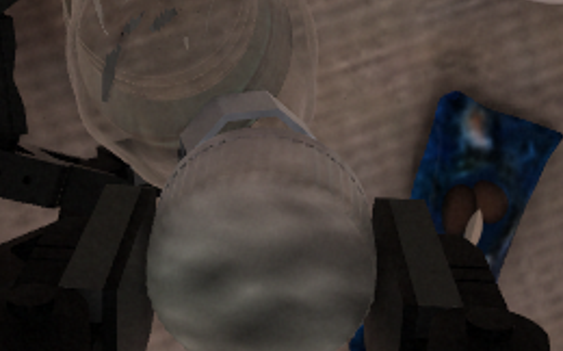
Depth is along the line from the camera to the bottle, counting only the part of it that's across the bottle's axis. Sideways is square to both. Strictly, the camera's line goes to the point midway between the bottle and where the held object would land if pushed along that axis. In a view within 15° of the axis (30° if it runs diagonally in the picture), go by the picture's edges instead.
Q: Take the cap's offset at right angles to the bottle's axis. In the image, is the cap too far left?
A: Yes
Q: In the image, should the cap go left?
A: No
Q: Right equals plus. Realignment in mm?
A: 2.6 mm
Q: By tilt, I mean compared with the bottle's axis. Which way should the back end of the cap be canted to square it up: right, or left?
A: It should be canted right.
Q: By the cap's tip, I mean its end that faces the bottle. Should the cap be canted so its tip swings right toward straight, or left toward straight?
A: Left
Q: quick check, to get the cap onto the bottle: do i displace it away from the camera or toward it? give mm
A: away from the camera, 8.3 mm
